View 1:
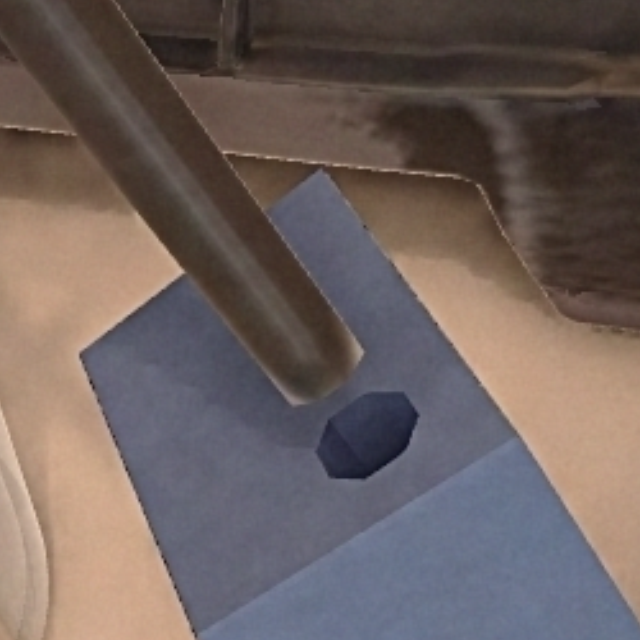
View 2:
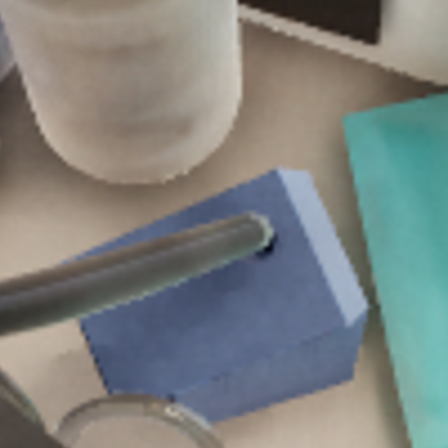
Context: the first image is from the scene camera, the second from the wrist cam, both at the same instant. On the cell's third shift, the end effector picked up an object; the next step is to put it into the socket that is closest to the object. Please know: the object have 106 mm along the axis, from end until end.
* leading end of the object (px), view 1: [323, 372]
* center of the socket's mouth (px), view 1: [366, 435]
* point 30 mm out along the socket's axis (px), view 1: [118, 109]
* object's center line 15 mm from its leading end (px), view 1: [188, 182]
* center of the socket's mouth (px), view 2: [250, 237]
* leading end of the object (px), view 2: [251, 232]
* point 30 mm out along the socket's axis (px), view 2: [210, 245]
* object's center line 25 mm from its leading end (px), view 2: [176, 252]
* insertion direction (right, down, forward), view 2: [0.32, 0.07, 0.95]
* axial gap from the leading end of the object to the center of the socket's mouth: 8.2 mm
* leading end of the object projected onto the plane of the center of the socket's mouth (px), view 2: [260, 230]
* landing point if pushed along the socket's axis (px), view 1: [380, 448]

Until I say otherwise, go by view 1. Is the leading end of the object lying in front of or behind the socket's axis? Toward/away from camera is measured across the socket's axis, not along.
in front

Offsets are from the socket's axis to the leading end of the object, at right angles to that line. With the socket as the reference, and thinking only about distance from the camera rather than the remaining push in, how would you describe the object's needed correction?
Further from the camera

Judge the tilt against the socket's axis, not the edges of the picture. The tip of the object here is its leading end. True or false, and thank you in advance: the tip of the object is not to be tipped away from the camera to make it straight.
False

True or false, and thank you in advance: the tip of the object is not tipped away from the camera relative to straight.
True
